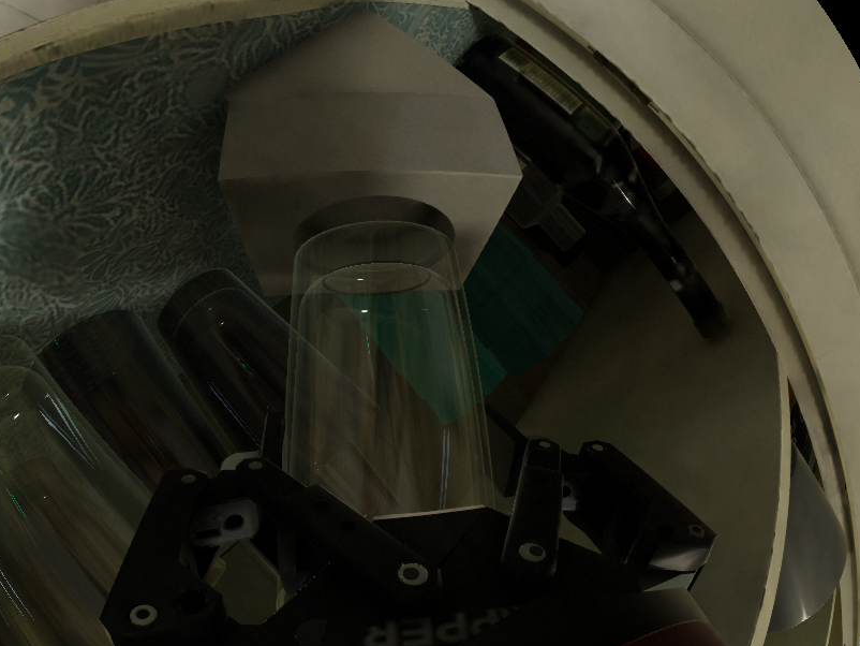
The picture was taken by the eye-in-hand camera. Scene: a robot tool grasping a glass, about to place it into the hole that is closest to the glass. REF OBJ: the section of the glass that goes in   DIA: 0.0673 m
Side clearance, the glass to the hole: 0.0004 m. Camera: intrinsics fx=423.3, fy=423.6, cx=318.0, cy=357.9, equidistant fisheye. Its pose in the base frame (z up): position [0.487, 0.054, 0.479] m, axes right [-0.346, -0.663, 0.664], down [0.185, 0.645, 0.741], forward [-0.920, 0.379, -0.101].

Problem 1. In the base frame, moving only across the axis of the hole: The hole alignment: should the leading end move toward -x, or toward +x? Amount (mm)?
-x, 4.3 mm

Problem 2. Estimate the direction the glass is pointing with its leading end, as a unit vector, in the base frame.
[-0.28, -0.57, -0.77]

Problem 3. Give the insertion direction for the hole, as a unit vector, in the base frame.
[-0.42, -0.50, -0.75]

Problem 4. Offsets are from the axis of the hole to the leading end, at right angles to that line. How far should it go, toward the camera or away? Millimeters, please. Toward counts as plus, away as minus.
-4.9 mm

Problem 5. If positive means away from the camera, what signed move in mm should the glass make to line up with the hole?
+4.9 mm

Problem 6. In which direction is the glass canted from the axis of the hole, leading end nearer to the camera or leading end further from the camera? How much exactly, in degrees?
Nearer, 9°

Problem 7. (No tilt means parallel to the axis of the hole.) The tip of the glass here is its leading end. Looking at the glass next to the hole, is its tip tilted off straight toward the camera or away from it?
Its tip is tilted off toward the camera.

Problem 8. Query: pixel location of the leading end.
(374, 250)

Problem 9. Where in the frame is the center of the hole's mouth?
(373, 245)

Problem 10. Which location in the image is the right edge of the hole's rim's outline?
(454, 240)

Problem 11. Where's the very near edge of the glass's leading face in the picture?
(371, 218)

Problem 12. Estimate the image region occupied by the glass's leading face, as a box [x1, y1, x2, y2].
[298, 217, 450, 274]

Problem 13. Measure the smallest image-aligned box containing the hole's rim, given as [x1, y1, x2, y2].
[290, 195, 455, 281]

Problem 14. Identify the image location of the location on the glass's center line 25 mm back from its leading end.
(378, 311)

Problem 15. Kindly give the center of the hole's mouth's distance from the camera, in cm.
17.7 cm

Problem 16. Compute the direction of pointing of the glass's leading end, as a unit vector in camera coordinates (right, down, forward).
[-0.04, -0.99, 0.12]

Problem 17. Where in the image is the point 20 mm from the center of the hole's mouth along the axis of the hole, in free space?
(377, 289)

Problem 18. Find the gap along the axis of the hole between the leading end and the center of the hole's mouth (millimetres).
5.3 mm

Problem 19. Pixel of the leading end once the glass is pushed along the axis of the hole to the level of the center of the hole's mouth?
(373, 239)

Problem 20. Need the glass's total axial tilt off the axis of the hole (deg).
9°
